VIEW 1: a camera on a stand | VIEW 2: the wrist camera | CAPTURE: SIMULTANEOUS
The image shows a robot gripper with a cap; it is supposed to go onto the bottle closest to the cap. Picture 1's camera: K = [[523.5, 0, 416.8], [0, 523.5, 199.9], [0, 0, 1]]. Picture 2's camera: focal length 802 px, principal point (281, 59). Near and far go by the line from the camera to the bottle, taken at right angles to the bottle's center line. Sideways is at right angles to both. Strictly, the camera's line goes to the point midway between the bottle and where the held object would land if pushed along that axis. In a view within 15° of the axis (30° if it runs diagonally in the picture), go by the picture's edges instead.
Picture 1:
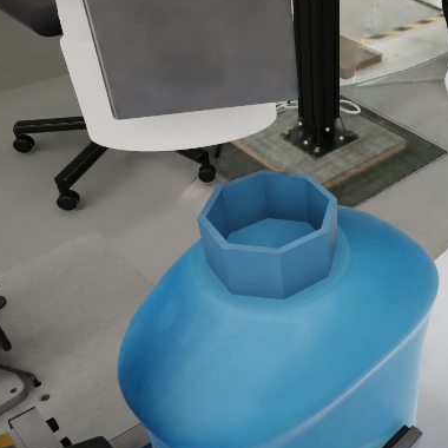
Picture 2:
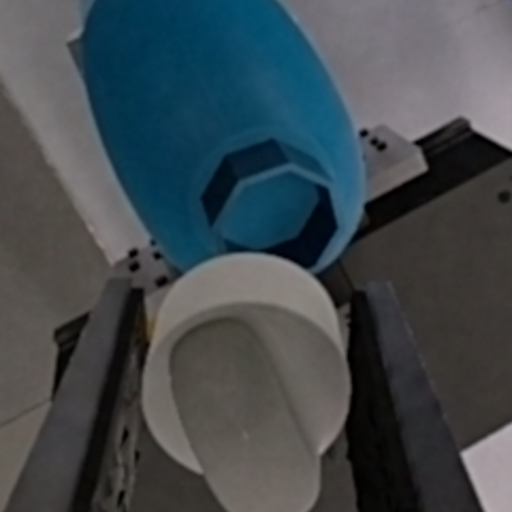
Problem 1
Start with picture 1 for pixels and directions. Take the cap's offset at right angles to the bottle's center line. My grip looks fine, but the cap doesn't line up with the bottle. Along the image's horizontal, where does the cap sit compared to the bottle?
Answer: To the left of it.

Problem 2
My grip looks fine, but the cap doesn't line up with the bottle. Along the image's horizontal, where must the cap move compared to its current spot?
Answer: To the right of it.

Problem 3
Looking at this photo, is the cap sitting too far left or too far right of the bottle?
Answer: It's sitting too far left.

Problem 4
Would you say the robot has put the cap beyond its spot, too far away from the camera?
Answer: Yes

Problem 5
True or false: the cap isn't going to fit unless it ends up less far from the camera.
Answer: True

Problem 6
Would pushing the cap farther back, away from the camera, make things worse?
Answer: Yes

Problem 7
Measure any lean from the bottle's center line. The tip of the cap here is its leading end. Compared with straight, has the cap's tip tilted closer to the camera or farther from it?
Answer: Closer to the camera.

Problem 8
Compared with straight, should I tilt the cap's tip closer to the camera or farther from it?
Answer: Farther from the camera.
